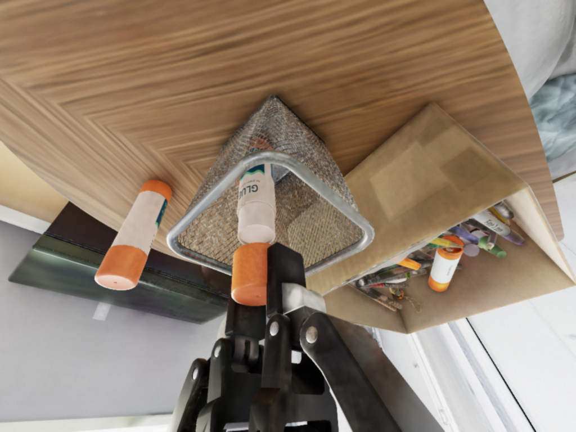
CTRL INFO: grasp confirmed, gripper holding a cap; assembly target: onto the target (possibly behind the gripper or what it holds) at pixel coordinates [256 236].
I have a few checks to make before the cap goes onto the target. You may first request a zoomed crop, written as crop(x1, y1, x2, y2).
crop(210, 180, 330, 300)
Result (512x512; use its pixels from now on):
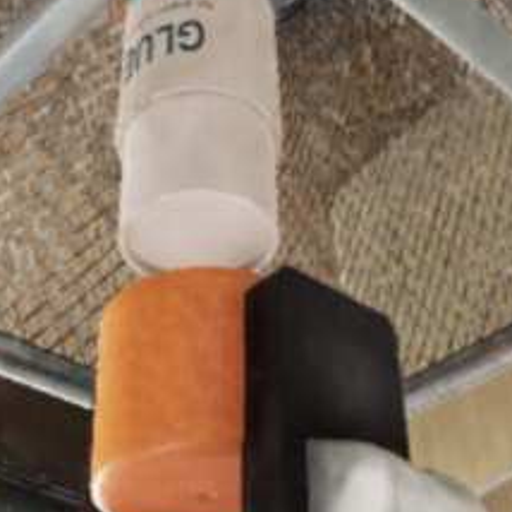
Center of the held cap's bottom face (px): (203, 324)
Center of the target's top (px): (199, 242)
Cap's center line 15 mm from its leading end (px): (204, 425)
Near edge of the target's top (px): (199, 190)
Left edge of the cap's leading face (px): (100, 326)
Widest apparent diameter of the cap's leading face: 203 px
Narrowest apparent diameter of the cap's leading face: 110 px
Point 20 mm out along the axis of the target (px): (197, 360)
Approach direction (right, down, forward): [-0.08, -0.74, 0.67]
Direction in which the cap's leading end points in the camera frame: [-0.09, -0.74, 0.66]
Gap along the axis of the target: 16 mm
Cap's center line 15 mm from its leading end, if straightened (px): (202, 425)
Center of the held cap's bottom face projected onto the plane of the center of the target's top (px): (204, 233)
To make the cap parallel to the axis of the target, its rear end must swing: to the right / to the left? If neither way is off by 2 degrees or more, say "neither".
neither
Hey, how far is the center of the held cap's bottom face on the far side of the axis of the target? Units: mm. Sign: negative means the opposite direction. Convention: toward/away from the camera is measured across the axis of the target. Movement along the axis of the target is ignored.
-2
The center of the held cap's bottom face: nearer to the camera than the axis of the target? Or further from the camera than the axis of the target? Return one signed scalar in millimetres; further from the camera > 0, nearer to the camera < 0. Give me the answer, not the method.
-2
